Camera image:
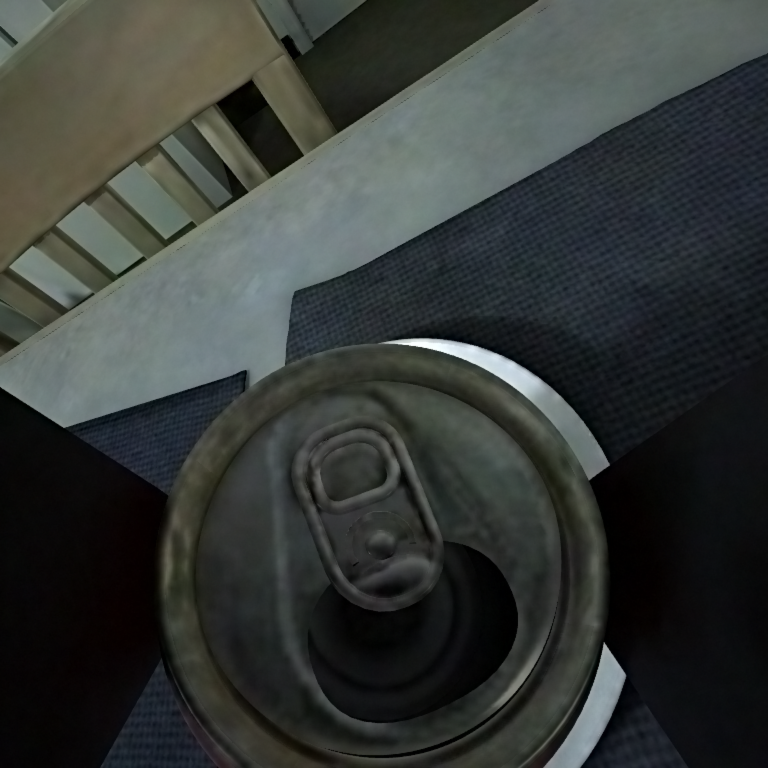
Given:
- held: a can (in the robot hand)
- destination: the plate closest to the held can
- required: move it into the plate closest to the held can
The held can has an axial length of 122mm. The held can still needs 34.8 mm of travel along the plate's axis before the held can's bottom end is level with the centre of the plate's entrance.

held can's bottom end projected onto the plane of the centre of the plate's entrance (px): (419,607)
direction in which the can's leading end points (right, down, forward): [-0.01, 0.44, 0.90]
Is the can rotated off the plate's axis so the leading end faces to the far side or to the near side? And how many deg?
25° to the far side
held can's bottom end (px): (380,603)
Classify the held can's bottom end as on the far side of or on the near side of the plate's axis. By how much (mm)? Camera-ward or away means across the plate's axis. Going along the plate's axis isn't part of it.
24.3 mm to the near side
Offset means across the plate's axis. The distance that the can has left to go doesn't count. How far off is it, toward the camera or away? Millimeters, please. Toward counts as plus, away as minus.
+24.3 mm
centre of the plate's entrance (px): (373,552)
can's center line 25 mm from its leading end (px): (380,597)
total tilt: 26°
